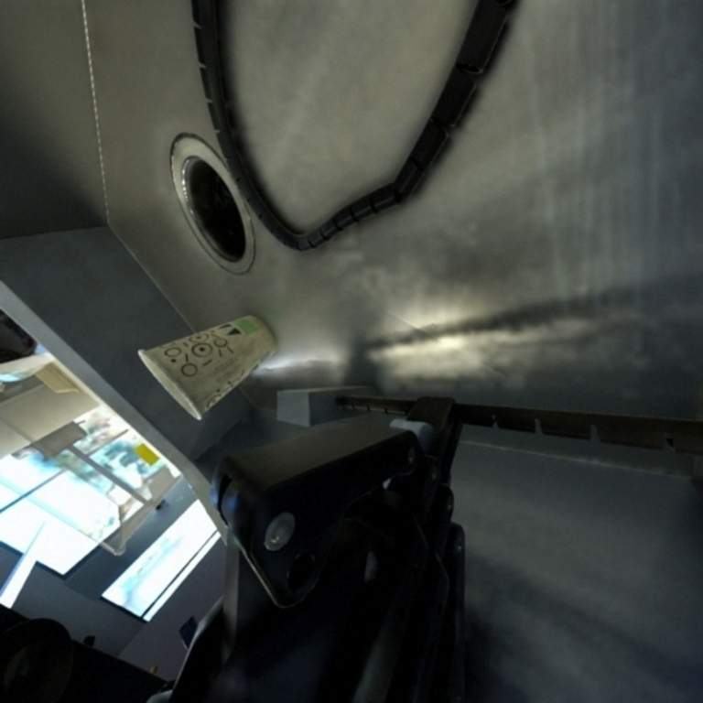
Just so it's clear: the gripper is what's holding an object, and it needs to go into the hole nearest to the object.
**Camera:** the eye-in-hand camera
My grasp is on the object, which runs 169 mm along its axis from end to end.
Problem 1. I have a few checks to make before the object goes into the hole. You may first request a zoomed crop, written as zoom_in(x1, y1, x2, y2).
zoom_in(300, 350, 400, 450)
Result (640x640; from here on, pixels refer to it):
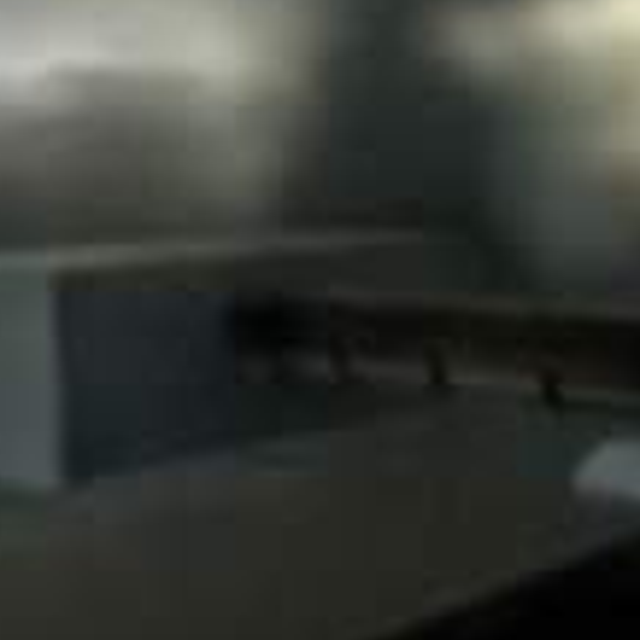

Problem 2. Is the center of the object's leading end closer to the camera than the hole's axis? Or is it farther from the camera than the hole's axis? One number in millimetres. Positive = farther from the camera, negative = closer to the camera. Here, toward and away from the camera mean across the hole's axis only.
3.0

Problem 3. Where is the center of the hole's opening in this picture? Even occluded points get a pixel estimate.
(257, 330)

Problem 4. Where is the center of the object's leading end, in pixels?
(280, 330)

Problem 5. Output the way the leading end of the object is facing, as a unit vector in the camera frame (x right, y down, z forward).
[-0.71, 0.10, 0.70]

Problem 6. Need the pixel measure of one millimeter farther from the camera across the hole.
5.7

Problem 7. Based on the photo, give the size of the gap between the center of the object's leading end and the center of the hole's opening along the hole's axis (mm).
1.1 mm

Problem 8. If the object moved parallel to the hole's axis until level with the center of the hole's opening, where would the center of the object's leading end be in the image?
(274, 329)

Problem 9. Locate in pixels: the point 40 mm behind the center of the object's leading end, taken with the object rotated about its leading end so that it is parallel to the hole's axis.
(532, 346)
